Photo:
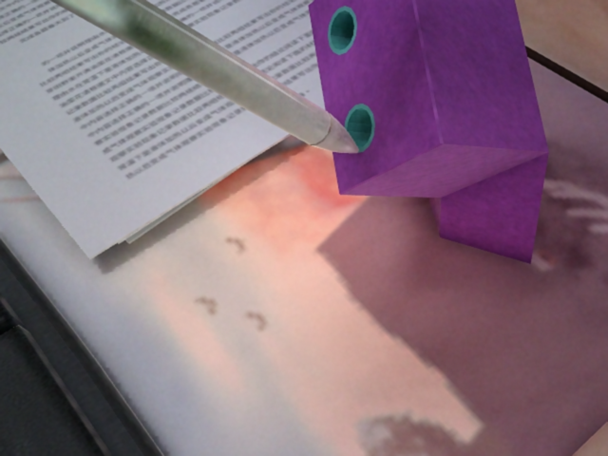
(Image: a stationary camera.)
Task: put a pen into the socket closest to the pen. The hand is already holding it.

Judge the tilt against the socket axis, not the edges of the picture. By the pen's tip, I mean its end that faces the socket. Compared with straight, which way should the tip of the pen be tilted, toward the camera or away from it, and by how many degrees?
Toward the camera, 10°

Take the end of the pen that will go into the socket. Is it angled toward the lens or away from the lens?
Away from the lens

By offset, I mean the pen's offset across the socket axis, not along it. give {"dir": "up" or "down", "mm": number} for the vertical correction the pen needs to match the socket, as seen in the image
{"dir": "up", "mm": 6.5}

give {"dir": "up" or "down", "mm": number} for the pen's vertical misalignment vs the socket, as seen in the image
{"dir": "down", "mm": 6.5}

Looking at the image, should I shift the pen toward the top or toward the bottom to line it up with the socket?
Shift it toward the top of the image.

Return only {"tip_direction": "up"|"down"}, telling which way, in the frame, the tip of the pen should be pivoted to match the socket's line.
{"tip_direction": "up"}

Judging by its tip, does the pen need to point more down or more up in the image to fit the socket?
up

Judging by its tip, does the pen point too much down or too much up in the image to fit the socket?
down

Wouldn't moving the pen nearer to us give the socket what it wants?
No

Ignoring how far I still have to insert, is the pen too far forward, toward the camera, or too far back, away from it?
It's too far forward.

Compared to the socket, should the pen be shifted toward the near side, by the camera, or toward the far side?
Toward the far side, 6.6 mm.
